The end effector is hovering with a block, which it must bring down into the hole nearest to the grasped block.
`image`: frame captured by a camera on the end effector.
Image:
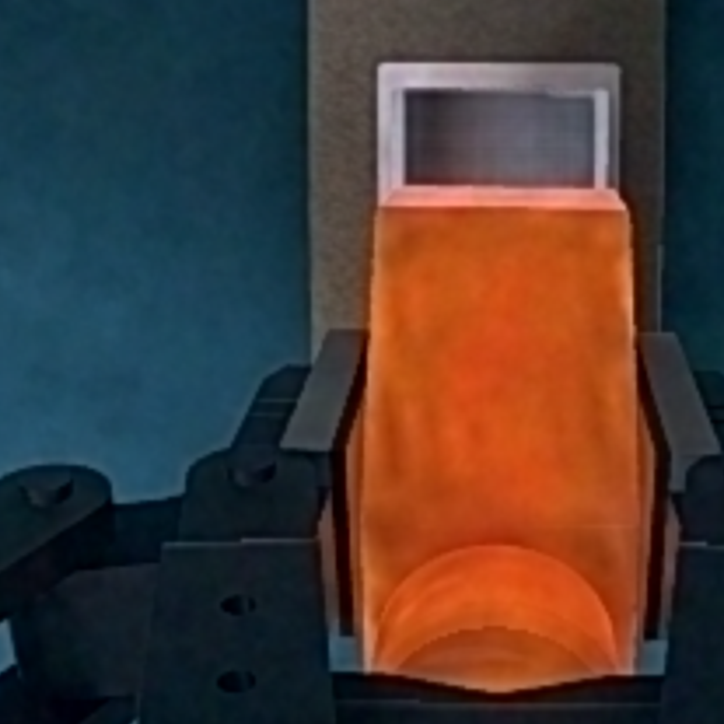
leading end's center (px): [501, 411]
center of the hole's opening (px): [498, 306]
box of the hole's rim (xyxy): [390, 88, 607, 508]
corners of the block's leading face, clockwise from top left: [392, 185], [615, 188], [602, 613], [397, 611]
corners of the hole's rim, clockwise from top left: [390, 88], [607, 89], [600, 508], [397, 508]
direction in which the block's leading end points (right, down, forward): [-0.03, -0.12, 0.99]
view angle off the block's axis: 17°
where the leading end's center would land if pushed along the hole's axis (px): [501, 385]
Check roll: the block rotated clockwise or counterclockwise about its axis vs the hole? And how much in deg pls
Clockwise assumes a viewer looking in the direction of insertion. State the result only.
0°
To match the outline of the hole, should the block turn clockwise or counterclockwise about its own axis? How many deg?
0°
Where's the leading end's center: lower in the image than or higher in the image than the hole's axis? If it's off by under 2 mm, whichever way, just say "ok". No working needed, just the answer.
lower
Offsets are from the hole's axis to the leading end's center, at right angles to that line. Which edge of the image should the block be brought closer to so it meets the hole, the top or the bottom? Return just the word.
top
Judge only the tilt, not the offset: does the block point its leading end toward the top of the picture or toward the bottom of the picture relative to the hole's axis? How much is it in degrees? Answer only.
0°
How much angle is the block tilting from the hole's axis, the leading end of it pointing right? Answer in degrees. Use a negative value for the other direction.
0
